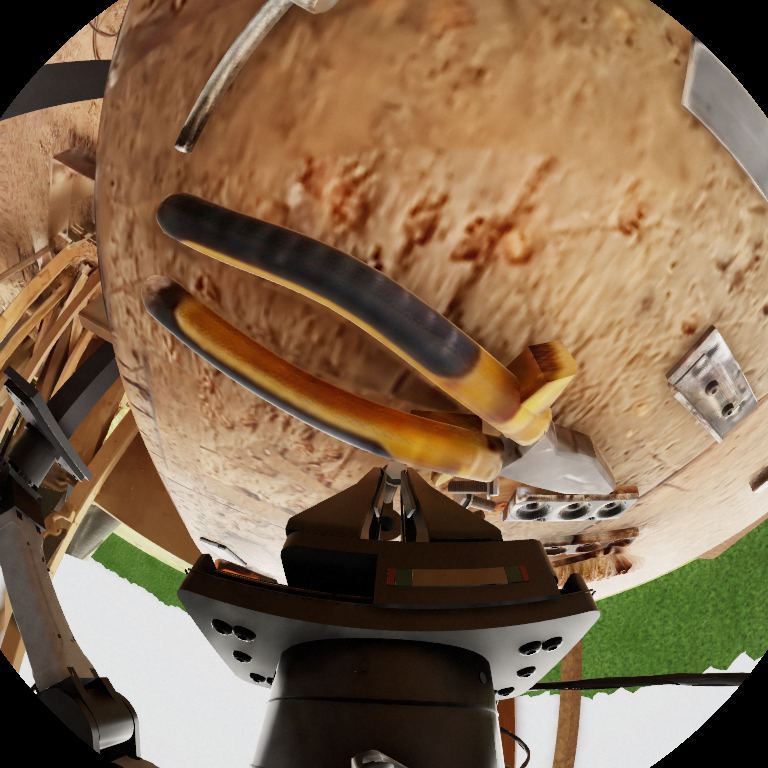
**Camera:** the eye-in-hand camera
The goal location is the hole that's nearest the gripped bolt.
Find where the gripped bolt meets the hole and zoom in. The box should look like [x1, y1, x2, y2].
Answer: [330, 450, 440, 560]
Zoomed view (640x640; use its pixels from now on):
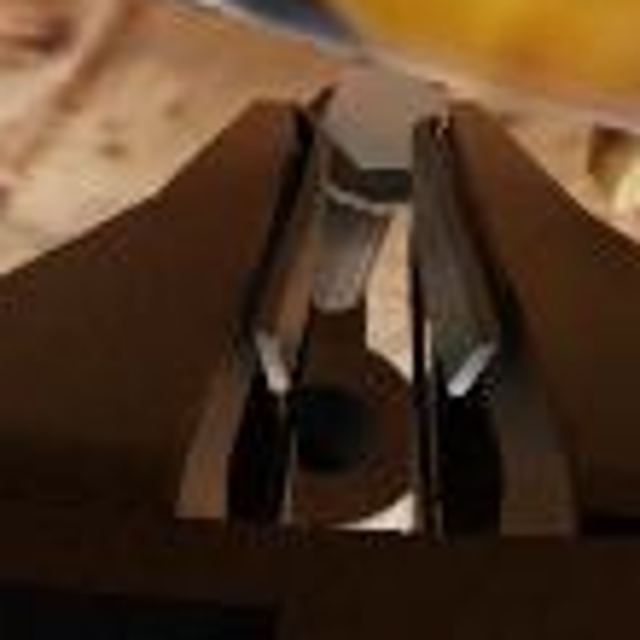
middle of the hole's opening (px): [323, 428]
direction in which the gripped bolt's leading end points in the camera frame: [-0.19, 0.80, 0.57]

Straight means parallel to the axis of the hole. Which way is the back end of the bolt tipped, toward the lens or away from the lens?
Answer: Away from the lens
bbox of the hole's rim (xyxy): [276, 386, 370, 471]

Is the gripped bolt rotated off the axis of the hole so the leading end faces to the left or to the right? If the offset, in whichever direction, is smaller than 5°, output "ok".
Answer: ok

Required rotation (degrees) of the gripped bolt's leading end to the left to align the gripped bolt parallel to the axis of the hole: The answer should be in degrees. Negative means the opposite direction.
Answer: -0.4
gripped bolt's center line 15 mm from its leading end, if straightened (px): [353, 206]

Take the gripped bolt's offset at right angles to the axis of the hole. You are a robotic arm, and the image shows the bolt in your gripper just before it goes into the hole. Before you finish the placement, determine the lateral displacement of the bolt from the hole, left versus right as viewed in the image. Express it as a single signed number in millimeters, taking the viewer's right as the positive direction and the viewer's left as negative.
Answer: -4.1 mm

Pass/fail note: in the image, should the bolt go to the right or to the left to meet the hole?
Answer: To the right
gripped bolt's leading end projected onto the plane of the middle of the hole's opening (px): [322, 298]
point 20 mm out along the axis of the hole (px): [359, 338]
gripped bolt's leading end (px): [328, 283]

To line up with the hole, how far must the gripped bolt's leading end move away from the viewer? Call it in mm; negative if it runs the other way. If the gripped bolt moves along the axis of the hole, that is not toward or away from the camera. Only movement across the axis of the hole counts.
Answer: -12.5

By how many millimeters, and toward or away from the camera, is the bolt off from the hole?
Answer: 12.5 mm away from the camera.
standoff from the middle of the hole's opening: 3.3 mm
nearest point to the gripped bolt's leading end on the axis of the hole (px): [329, 415]
